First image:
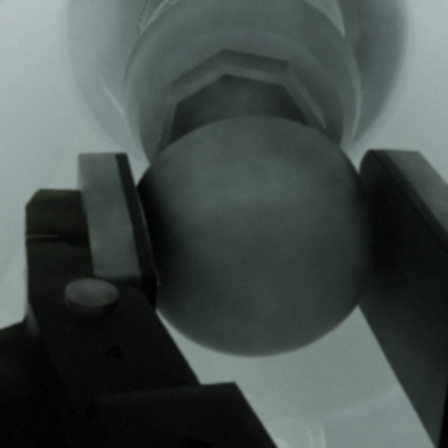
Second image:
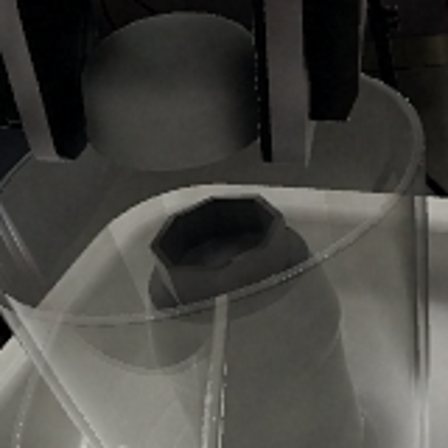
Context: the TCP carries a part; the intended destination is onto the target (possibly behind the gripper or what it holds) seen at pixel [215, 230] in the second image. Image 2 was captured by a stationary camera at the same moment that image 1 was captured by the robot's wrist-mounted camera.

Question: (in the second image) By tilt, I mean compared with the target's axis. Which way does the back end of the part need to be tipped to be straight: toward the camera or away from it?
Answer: The back end needs to be tipped away from the camera.

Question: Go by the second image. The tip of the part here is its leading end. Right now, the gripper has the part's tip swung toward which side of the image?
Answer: Left

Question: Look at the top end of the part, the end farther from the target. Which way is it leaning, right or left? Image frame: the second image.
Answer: Right

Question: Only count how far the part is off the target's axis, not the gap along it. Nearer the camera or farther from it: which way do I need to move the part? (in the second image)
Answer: Farther from it.

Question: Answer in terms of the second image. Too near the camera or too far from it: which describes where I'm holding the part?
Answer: Too near the camera.

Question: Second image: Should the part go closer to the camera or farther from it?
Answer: Farther
